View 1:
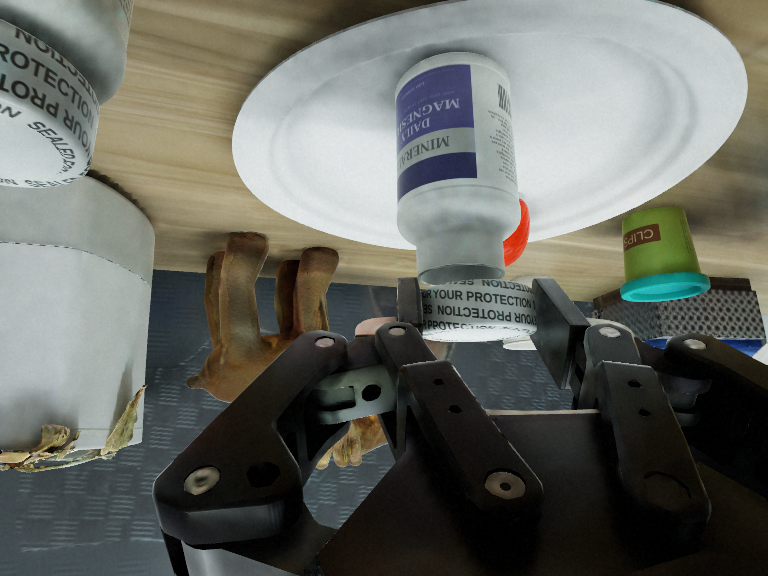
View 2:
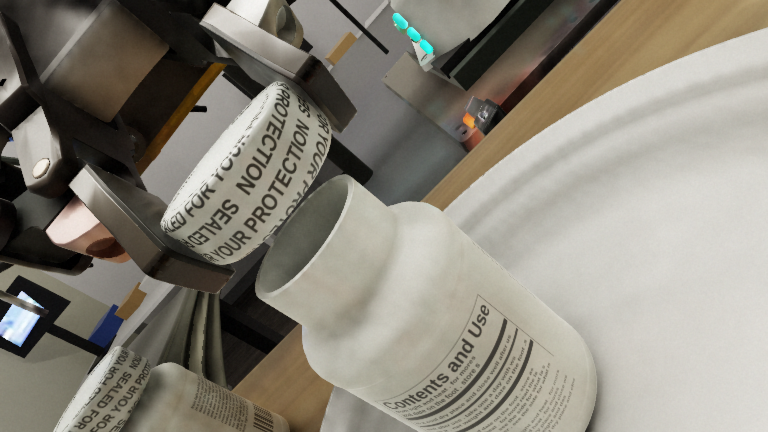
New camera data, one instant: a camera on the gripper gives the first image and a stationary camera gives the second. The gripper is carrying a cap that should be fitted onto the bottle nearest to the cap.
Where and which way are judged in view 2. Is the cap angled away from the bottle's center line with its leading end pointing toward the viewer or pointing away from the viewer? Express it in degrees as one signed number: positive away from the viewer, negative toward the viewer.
+2
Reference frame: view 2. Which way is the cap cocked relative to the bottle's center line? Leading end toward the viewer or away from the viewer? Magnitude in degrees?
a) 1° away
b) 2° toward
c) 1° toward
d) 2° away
d
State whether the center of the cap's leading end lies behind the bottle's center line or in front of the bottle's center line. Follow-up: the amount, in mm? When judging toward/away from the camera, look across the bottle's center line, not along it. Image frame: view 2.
behind, 8.0 mm
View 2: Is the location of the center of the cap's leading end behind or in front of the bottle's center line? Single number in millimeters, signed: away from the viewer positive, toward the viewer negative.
+8.0
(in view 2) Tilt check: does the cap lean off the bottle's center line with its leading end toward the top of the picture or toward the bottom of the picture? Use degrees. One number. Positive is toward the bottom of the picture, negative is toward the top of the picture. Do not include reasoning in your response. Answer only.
0
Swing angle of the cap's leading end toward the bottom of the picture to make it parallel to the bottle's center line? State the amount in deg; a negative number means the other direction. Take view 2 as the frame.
0
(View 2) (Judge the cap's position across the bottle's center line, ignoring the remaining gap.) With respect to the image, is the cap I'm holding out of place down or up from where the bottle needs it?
up
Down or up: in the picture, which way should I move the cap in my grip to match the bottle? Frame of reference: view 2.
down
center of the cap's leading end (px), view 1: (474, 291)
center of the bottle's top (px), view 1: (460, 276)
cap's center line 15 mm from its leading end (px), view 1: (476, 334)
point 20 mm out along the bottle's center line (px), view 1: (463, 330)
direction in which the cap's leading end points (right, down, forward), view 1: [-0.01, -0.97, 0.23]
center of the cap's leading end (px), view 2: (276, 193)
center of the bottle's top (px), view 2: (301, 233)
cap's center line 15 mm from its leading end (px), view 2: (219, 151)
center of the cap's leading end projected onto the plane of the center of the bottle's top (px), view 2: (303, 213)
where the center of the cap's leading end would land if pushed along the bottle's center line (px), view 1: (473, 270)
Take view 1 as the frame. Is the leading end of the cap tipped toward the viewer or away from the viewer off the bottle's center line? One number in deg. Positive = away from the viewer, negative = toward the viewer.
-2
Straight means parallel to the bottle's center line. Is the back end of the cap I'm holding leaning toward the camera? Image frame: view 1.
No.
